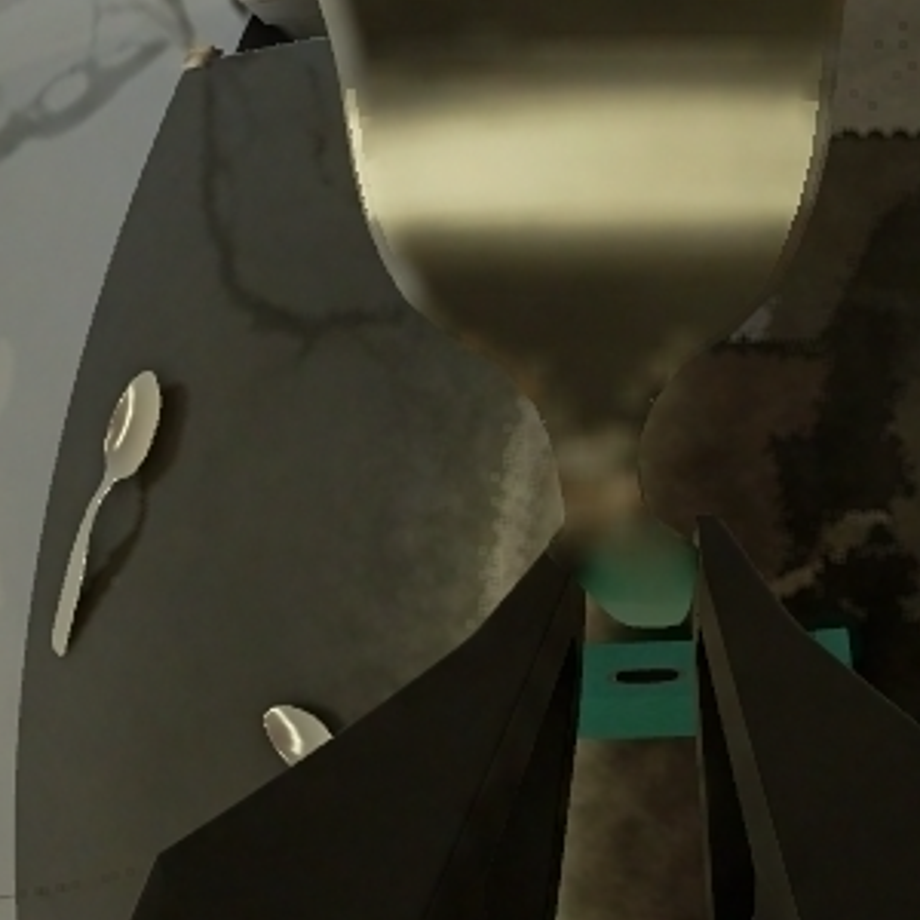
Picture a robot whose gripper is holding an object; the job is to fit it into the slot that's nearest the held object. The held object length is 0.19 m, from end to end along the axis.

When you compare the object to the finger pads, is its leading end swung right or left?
Right

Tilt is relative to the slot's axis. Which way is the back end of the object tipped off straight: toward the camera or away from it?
The back end is tipped toward the camera.
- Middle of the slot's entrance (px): [646, 676]
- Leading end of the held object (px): [653, 624]
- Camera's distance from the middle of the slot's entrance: 19.9 cm
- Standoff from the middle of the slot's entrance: 32.2 mm
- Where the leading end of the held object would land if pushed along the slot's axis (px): [666, 675]
